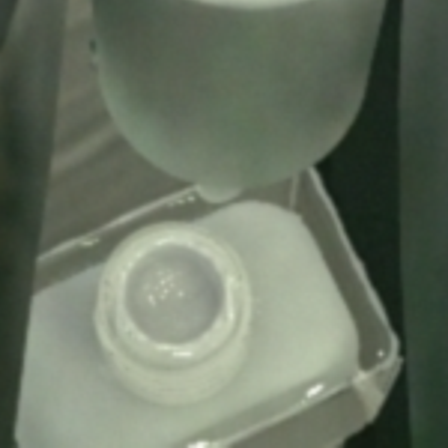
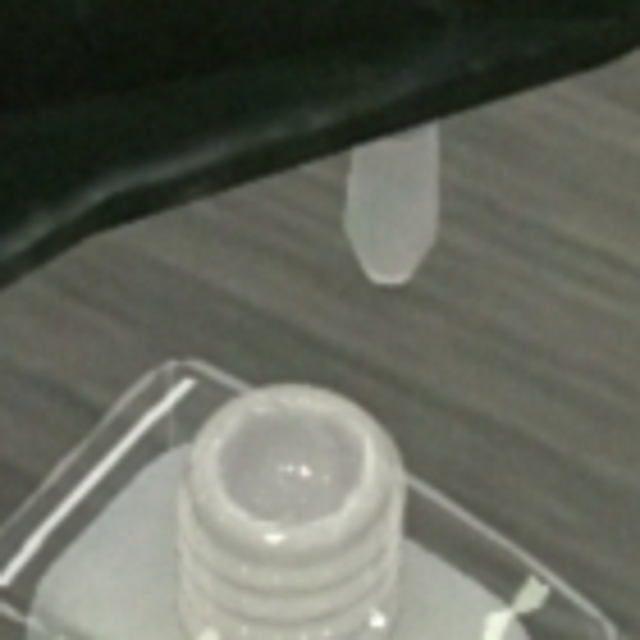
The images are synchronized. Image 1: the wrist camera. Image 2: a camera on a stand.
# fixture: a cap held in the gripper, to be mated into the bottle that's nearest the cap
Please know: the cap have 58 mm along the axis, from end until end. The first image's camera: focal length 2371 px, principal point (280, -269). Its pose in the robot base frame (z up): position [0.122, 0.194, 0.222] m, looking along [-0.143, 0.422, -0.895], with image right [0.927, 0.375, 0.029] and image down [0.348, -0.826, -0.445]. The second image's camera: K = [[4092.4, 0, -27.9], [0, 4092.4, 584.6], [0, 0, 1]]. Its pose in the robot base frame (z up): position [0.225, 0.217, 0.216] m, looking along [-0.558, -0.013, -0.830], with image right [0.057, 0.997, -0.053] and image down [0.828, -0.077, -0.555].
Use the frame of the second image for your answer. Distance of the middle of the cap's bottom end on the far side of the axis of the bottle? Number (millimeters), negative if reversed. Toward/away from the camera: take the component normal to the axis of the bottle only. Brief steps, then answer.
The second image: leading end at (387, 267), bottle at (290, 461)
The first image: leading end at (223, 186), bottle at (173, 292)
Let g be the gap along the axis, d the offset away from the second image's camera, and s the offset to the right in the second image
s ≈ 4.4 mm
In the second image it looks 9.3 mm out along the axis: 0.58 g + 0.81 d - 0.01 s = 9.3
In the first image it looks 3.8 mm across the axis (right is positive): -0.83 d + 0.55 s = 3.8
Solving: g = 18.4 mm, d = -1.7 mm
Answer: -1.7
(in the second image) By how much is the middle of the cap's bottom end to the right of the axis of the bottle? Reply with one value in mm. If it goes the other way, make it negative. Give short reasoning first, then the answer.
Leading end at (387, 267), bottle at (290, 461)
Gap along the axis ≈ 18.3 mm
Pushed straight in, it lands at (376, 489)
Its miss has a component of 86.8 px to the right
Scale that way ≈ 19.62 px/mm
Offset = 86.8 / 19.62 = 4.4 mm
Answer: +4.4
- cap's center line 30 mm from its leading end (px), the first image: (234, 41)
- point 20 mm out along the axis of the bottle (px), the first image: (170, 223)
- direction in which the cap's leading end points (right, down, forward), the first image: [-0.04, 0.45, 0.89]
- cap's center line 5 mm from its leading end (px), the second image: (392, 201)
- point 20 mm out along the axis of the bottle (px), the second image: (295, 215)
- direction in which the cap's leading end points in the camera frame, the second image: [0.04, 0.55, 0.84]
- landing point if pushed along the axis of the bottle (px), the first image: (221, 252)
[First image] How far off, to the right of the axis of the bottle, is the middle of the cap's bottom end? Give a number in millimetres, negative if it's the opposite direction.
+3.6
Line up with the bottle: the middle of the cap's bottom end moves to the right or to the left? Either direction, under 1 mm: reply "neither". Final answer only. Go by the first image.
left
